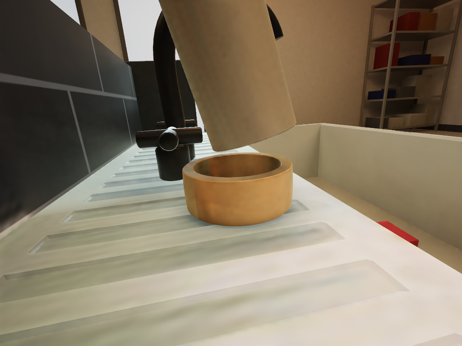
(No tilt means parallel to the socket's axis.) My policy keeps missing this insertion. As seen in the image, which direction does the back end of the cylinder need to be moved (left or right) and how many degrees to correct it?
Right, 15.2 degrees

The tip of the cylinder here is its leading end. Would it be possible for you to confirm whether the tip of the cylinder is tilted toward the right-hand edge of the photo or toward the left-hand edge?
It is tilted toward the right-hand edge.

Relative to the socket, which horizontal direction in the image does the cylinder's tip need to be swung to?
Left

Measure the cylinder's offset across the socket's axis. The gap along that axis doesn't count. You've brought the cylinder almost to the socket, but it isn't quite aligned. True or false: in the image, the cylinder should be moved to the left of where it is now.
True

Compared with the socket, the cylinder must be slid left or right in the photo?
Left

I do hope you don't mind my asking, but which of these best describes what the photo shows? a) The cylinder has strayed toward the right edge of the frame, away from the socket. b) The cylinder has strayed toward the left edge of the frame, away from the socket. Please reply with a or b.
a

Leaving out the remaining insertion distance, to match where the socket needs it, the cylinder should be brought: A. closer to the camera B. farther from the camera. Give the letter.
B
